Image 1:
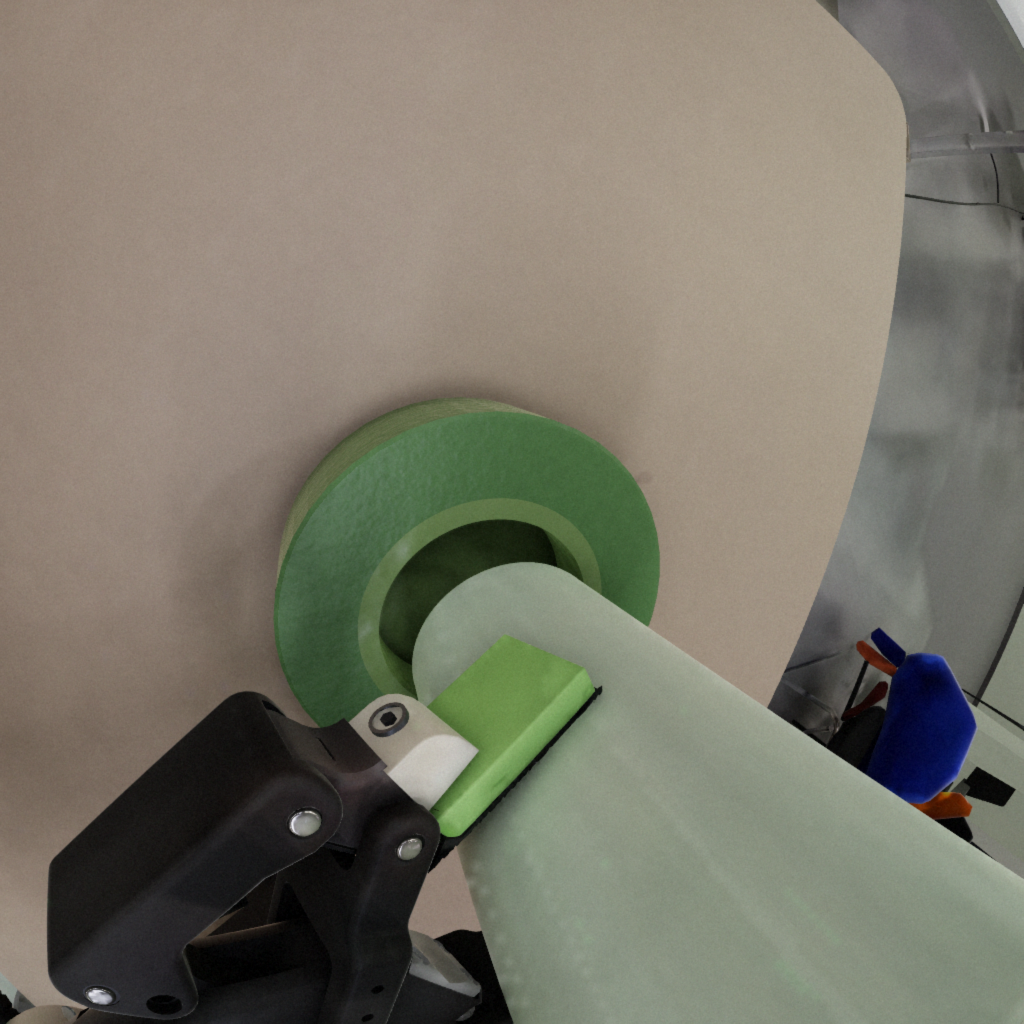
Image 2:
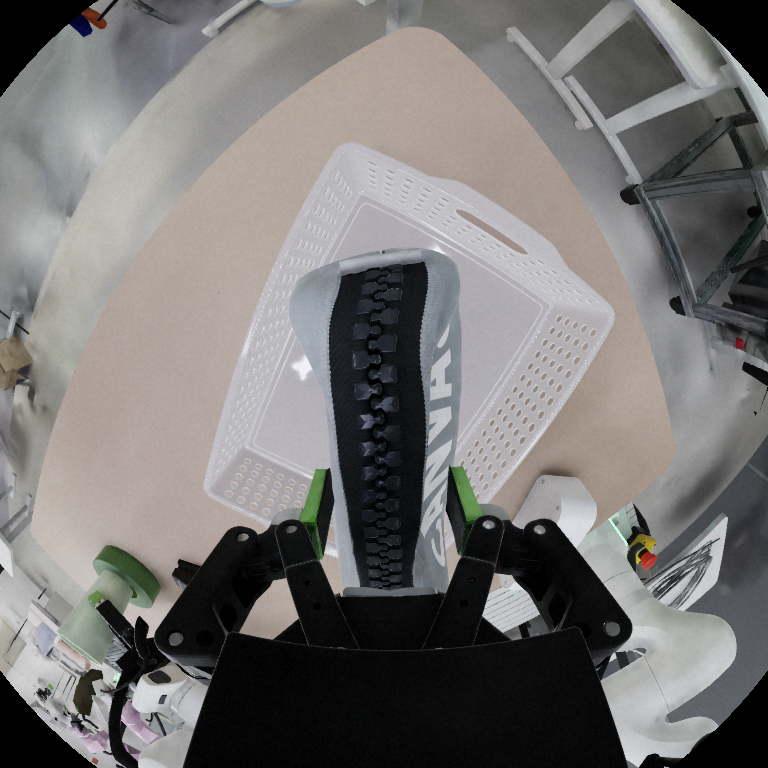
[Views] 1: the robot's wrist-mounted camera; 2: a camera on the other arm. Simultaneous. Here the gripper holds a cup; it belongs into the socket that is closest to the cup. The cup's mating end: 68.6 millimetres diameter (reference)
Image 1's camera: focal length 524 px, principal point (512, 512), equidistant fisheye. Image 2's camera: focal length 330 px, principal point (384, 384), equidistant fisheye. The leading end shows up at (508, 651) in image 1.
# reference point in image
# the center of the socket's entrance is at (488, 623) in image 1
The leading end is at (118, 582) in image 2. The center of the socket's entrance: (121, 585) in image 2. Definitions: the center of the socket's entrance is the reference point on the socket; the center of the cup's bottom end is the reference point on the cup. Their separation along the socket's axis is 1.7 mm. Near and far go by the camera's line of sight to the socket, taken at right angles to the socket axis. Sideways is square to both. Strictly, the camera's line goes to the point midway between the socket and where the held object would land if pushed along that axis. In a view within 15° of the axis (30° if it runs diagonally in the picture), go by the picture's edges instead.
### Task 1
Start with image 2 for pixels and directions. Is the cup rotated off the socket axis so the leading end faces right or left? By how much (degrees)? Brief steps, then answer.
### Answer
Leading end at (118, 582)
50 mm back along its center line: (105, 602)
If it were straight, that would be at (105, 602)
The difference has a component of 0.3 px right
At about 0.59 px/mm, that's 0.3 / 0.59 = 0.5 mm
Its back end leans asin(0.5 / 50) = 1° that way, so its leading end points left
Final answer: 1 degree left

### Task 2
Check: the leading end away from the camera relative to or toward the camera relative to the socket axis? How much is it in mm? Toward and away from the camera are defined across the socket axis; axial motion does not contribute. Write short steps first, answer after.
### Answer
Image 2: leading end at (118, 582), socket at (121, 585)
Image 1: leading end at (508, 651), socket at (488, 623)
Let g be the gap along the axis, d the offset away from image 2's camera, and s the offset to the right in image 2
s ≈ -8.0 mm
In image 2 it looks -1.8 mm out along the axis: 0.94 g + 0.33 d = -1.8
In image 1 it looks 11.6 mm out along the axis: 0.58 g - 0.66 d - 0.47 s = 11.6
Solving: g = 1.7 mm, d = -10.4 mm
Final answer: 10.4 mm toward

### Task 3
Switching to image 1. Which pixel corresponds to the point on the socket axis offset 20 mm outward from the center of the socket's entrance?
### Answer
(510, 656)

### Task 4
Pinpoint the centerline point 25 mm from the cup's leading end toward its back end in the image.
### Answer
(538, 694)

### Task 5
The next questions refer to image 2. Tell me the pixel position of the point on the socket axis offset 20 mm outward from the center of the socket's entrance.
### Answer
(116, 593)

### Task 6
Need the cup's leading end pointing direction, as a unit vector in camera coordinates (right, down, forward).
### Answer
[0.00, -0.36, 0.93]

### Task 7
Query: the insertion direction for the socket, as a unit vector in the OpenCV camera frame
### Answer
[0.00, -0.34, 0.94]

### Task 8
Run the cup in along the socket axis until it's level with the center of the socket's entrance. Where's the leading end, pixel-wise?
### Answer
(118, 581)

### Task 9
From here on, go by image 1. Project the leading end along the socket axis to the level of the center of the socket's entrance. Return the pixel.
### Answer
(507, 648)

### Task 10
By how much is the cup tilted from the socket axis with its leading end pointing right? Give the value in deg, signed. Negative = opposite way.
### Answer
0

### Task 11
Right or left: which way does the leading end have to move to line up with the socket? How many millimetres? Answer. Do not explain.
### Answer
0.5 mm left
